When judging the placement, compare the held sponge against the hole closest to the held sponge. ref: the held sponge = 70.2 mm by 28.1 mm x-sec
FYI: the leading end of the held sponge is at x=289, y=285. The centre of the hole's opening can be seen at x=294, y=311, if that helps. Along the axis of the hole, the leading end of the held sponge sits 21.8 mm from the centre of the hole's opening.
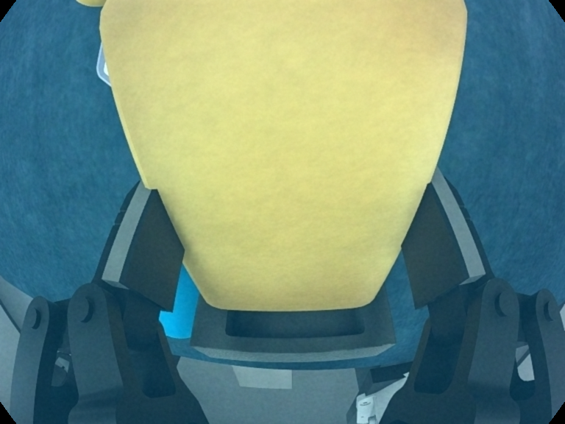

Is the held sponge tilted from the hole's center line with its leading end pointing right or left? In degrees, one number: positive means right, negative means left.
-1
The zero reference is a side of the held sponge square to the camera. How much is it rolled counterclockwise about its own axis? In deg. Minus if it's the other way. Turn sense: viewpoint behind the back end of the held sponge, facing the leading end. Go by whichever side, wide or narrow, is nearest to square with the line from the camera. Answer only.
0
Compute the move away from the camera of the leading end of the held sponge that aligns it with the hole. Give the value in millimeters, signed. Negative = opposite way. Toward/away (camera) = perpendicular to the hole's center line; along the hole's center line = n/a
-5
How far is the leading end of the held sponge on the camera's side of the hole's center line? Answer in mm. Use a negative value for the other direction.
-5
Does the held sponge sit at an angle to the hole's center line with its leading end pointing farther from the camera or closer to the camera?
closer
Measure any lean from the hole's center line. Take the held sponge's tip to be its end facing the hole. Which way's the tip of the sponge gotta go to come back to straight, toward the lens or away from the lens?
Away
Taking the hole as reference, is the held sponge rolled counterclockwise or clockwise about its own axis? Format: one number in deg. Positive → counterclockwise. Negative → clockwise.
0
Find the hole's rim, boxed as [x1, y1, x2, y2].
[224, 283, 365, 335]
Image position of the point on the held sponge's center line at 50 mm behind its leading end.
x=288, y=197
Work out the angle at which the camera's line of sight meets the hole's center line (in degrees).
20°
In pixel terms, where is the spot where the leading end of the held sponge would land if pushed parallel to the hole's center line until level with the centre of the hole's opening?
x=290, y=302
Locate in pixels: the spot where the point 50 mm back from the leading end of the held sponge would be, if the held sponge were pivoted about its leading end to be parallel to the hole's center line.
x=285, y=205
